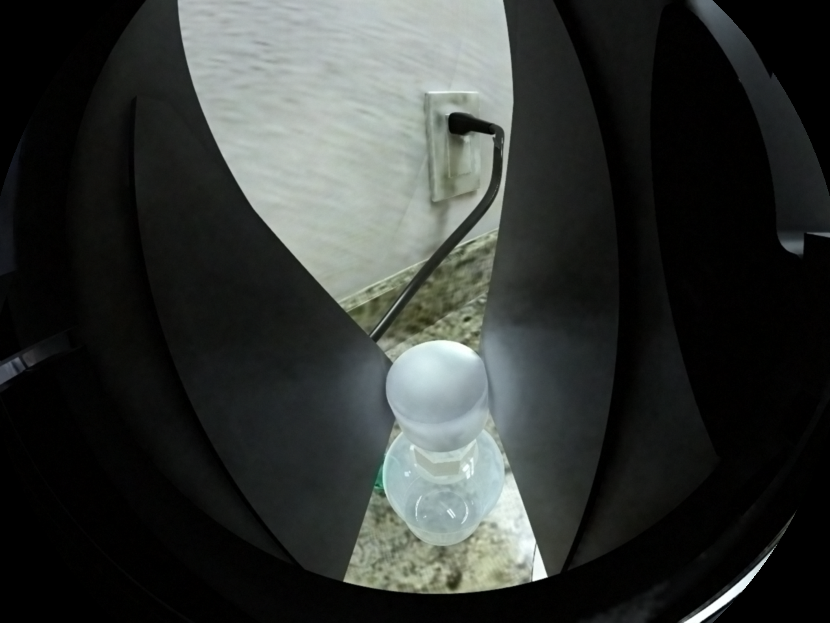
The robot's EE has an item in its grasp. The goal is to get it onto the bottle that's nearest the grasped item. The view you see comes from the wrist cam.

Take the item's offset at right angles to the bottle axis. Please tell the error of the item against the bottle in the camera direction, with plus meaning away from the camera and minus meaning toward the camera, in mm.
+1.5 mm

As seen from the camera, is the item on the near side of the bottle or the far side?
far

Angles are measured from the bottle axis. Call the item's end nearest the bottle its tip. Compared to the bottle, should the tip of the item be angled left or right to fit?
Left.

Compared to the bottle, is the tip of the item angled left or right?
Right.
